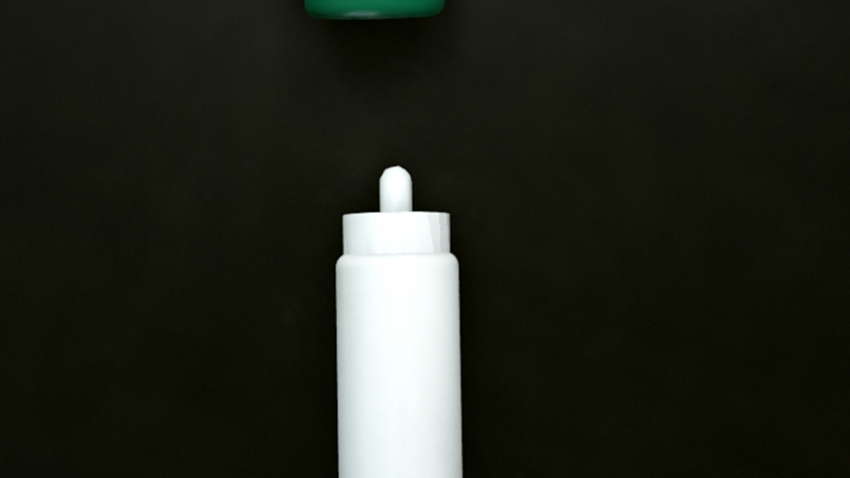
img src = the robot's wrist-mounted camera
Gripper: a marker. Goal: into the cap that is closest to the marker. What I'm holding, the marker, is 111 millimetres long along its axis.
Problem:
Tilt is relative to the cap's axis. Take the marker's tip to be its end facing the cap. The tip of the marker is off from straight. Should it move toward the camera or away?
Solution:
toward

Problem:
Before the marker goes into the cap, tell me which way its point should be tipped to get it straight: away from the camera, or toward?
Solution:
Toward

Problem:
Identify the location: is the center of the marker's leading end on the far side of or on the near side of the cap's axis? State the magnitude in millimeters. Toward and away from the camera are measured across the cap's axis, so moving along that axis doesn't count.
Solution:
Unclear from this view: probably between 14.0 mm to the near side and 3.0 mm to the far side. I'd look again from closer, or from another side.

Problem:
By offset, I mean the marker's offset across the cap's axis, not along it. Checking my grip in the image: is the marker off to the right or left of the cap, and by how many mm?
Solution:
Right, 2.3 mm

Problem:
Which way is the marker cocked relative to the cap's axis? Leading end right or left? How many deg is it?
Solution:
Right, 1 degree

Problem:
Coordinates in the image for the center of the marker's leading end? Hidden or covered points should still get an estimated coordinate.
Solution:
[395, 166]

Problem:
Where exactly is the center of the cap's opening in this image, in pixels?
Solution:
[375, 15]

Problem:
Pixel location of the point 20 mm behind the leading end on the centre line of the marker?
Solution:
[397, 310]

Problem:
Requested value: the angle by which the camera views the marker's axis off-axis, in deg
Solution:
85 degrees

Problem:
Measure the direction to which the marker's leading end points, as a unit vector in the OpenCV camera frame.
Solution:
[-0.02, -1.00, 0.05]

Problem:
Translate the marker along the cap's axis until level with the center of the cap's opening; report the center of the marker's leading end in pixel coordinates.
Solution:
[391, 15]
